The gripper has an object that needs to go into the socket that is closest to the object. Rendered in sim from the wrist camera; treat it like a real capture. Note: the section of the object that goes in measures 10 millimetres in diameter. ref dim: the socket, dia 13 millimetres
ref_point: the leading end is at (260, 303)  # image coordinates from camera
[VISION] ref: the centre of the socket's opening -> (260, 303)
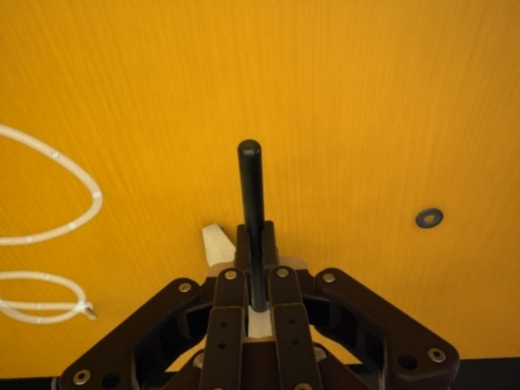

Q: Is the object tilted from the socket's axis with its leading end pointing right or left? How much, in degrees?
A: right, 1 deg
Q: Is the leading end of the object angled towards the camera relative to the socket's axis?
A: no
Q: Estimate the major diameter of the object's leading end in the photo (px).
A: 15 px
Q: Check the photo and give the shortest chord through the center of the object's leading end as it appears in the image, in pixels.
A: 13 px
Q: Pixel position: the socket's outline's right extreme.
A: (270, 303)
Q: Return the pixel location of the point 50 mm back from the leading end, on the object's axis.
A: (256, 254)
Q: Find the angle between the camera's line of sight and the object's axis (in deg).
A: 31 deg
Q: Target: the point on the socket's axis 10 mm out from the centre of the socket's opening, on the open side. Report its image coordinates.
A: (260, 293)
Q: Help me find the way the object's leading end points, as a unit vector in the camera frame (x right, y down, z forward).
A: [0.04, 0.71, 0.70]
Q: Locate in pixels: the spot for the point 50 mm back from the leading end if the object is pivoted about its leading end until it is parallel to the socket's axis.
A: (258, 249)
